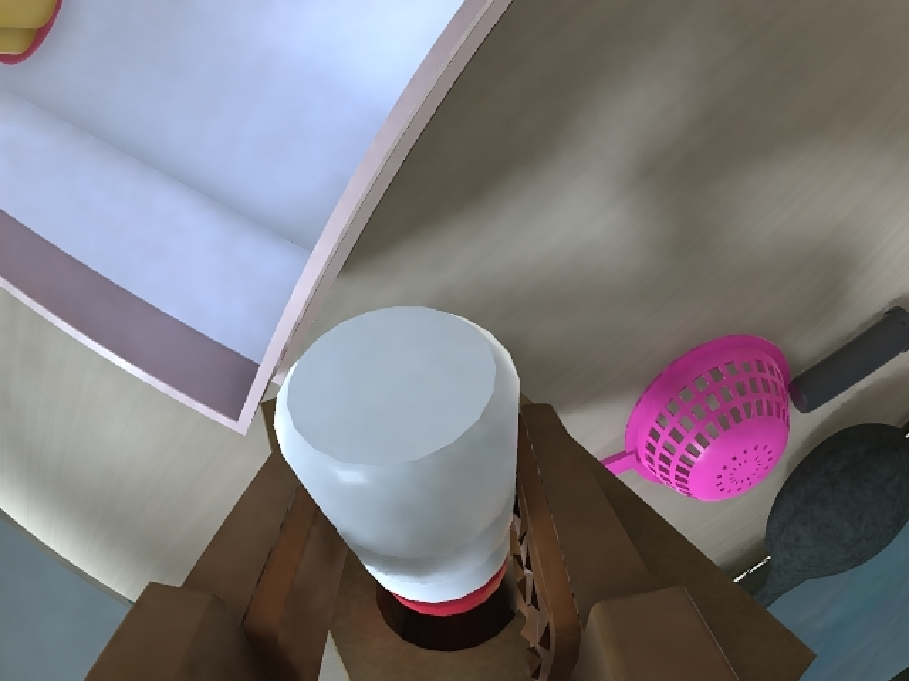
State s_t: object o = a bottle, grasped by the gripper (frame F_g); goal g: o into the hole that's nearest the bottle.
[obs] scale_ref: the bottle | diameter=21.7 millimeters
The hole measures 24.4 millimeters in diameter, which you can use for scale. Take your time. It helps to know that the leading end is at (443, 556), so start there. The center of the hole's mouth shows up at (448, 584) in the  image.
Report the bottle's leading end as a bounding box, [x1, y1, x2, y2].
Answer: [379, 500, 508, 617]

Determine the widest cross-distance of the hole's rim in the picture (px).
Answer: 149

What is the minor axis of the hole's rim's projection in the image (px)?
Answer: 124

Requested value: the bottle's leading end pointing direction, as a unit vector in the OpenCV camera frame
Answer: [0.09, 0.73, 0.68]

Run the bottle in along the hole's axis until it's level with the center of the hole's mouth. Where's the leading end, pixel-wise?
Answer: (446, 569)

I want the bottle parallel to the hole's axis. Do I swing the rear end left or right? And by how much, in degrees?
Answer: 2° right

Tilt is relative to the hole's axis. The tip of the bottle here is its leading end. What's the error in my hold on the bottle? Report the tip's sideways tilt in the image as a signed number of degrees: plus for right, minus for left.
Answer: 2°

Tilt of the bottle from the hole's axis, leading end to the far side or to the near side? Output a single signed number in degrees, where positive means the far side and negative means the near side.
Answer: 12

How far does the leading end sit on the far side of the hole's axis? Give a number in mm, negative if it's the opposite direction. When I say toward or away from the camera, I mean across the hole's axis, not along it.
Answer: 3.1

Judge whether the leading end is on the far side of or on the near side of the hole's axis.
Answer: far side
